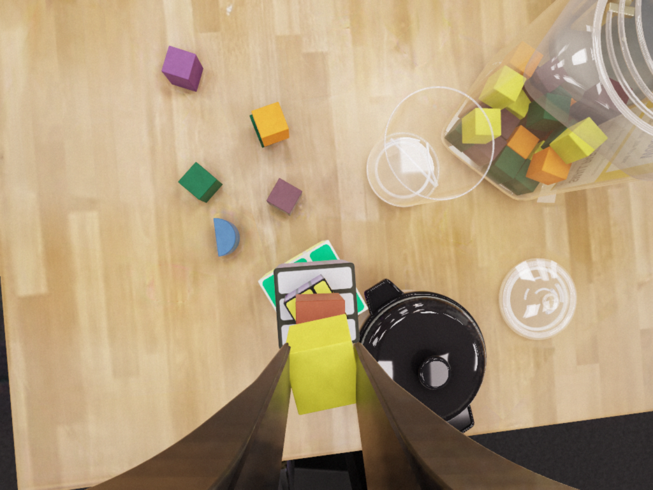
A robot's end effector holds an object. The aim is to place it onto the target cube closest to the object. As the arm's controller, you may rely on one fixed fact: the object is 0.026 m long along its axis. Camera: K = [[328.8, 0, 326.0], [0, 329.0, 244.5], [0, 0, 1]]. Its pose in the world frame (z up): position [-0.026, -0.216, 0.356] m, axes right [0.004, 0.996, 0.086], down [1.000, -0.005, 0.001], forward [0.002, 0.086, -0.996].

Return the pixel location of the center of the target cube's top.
(321, 325)
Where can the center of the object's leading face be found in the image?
(323, 345)
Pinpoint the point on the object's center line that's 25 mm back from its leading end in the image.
(324, 378)
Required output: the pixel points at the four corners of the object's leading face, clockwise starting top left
(288, 325), (345, 313), (357, 365), (302, 376)
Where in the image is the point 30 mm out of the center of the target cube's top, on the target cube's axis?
(325, 343)
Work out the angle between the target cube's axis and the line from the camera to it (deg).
14°
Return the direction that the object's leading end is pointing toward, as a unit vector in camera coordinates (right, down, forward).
[-0.02, -0.19, 0.98]
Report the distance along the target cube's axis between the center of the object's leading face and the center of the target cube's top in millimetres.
Hard to tell when looking along the axis: probably 6 to 25 mm. A side view would settle it.
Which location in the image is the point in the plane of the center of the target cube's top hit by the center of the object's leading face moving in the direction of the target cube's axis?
(320, 332)
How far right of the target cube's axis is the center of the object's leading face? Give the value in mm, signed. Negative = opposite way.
0
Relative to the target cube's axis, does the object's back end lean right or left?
left
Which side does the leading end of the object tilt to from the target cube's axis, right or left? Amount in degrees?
right, 4°
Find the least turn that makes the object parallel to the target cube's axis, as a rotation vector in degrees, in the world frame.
[-4, -11, 0]
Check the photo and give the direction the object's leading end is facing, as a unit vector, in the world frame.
[-0.19, 0.07, -0.98]
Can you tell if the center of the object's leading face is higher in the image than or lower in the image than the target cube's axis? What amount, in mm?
lower, 3 mm
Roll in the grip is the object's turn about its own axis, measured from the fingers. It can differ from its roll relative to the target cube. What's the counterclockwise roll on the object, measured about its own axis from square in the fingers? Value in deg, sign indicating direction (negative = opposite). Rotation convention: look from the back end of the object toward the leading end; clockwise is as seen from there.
+13
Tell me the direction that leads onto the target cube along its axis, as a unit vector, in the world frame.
[0.00, 0.00, -1.00]
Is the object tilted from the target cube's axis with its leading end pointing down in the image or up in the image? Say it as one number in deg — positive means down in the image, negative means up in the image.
-11
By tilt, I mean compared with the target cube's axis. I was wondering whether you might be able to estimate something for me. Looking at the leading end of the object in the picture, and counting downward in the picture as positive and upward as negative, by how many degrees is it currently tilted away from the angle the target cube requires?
-11°
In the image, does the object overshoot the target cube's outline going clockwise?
No.
